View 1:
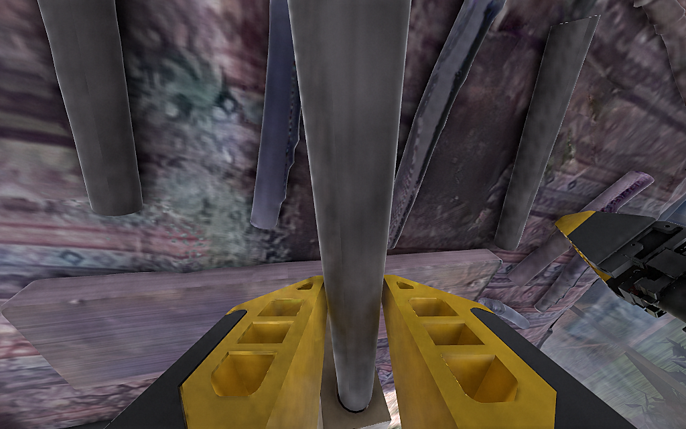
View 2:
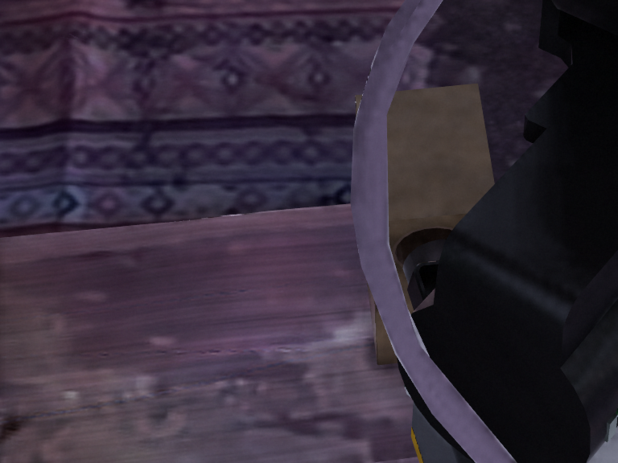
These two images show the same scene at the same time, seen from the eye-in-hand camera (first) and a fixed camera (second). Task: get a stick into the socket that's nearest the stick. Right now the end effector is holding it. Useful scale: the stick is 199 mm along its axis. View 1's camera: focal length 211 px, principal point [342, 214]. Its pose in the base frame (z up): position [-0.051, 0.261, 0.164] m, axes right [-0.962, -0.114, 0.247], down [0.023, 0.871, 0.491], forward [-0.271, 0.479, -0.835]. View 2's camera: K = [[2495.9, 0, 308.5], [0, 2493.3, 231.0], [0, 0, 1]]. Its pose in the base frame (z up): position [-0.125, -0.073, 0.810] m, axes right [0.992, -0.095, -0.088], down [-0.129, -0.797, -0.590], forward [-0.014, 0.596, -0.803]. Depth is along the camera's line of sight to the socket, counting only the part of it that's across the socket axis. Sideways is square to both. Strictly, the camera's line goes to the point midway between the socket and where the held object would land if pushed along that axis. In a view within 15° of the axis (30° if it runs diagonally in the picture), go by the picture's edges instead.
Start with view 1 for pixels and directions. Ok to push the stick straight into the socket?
No. Swing the stick's back end 6.7° right and 7.6° to the far side, pivoting on its leading end. Shift the stick 1.6 mm to the far side. Then push it straight in.
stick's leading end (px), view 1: [355, 388]
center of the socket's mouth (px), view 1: [354, 390]
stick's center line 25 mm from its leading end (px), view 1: [354, 373]
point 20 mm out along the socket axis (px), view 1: [358, 375]
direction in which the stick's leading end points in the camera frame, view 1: [0.04, 0.84, 0.54]
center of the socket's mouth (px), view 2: [431, 249]
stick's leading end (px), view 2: [434, 260]
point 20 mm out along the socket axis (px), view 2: [437, 295]
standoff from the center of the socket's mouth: 6.2 mm
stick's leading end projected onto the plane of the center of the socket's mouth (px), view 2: [432, 246]
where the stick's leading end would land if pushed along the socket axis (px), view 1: [353, 393]
